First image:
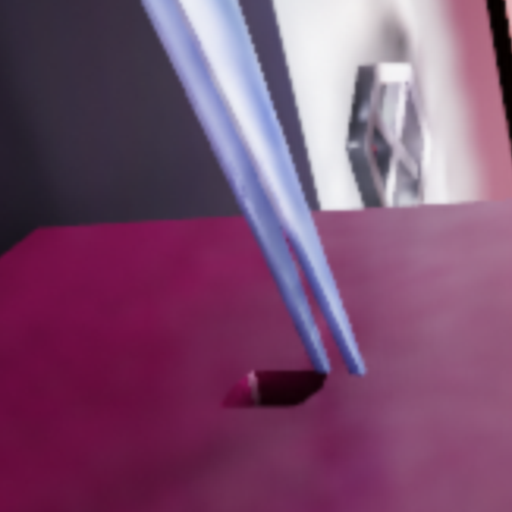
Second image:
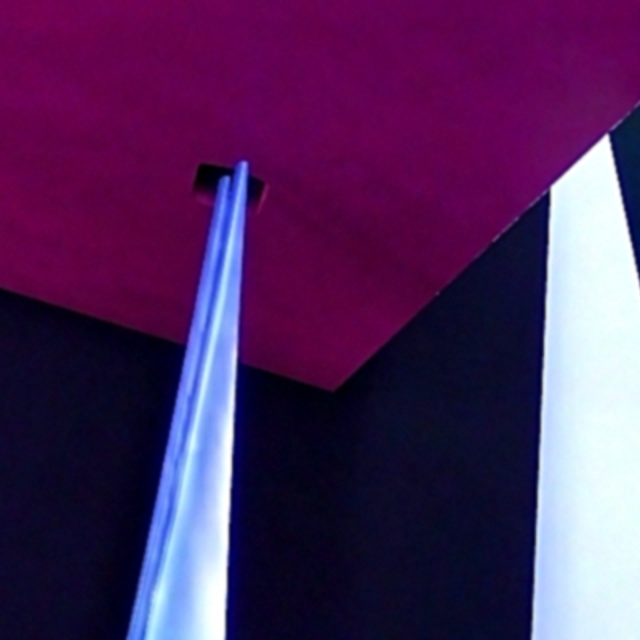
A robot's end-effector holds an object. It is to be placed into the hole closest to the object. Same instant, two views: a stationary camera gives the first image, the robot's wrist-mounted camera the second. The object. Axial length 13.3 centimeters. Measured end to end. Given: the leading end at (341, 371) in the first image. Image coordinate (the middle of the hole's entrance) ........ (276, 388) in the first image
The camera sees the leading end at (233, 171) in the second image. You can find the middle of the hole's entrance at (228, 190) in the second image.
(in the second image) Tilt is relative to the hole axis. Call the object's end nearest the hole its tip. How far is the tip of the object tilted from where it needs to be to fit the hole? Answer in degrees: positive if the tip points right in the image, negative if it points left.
-8°
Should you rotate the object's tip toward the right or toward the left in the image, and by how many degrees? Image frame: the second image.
Toward the right, 8°
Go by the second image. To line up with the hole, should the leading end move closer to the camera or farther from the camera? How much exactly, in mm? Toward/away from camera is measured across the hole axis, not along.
6 mm farther
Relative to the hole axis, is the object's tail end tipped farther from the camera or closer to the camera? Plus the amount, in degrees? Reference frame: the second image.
5° farther
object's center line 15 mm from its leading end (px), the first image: (271, 196)
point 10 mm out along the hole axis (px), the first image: (246, 266)
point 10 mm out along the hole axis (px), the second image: (197, 299)
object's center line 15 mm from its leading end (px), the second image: (209, 365)
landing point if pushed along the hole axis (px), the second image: (237, 158)
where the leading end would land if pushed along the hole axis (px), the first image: (344, 386)
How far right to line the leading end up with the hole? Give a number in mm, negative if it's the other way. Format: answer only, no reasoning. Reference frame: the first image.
-5
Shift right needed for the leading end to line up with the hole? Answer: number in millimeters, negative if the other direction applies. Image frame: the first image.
-5
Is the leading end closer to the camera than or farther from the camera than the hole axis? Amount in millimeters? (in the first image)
2 mm closer
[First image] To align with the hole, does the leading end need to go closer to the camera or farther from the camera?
farther
